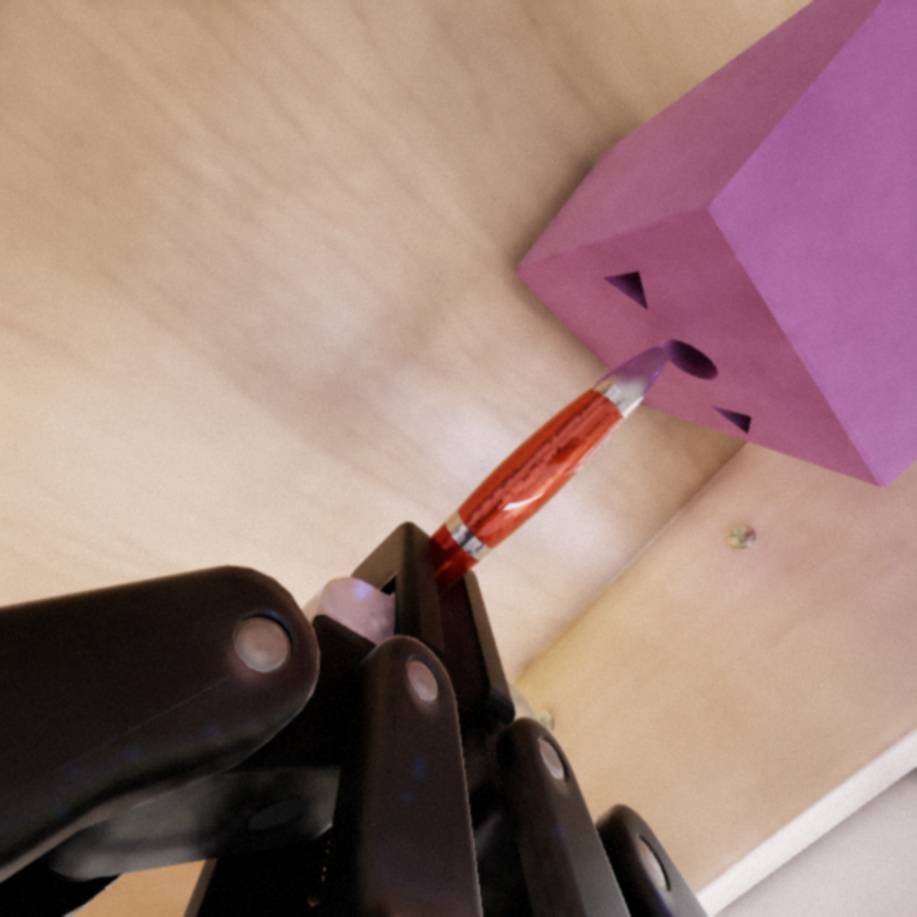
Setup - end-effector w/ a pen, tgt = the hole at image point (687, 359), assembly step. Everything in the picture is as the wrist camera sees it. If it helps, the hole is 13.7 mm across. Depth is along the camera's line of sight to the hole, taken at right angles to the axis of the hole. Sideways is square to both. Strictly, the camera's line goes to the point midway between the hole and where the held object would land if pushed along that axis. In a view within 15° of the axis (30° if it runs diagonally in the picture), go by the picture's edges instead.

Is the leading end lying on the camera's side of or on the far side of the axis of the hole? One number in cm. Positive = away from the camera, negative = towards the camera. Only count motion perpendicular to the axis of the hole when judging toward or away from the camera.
-0.89
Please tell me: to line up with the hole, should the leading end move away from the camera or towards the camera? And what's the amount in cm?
away, 0.89 cm
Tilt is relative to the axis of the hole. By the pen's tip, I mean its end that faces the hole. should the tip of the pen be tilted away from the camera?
no
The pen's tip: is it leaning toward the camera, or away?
away
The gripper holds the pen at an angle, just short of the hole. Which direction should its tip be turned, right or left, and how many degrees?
Left, 5.1 degrees
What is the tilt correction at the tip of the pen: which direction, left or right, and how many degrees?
Left, 5.1°
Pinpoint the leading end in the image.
(661, 352)
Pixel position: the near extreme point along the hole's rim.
(698, 349)
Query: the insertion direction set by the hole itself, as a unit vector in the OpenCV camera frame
[0.63, -0.76, -0.17]
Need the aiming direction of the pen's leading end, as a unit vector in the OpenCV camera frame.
[0.71, -0.70, -0.12]
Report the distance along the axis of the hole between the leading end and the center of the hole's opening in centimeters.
0.50 cm
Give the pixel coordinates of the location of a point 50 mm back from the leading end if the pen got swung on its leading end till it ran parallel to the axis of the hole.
(502, 530)
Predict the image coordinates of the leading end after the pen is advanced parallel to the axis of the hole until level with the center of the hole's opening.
(679, 332)
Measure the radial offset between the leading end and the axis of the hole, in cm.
1.02 cm
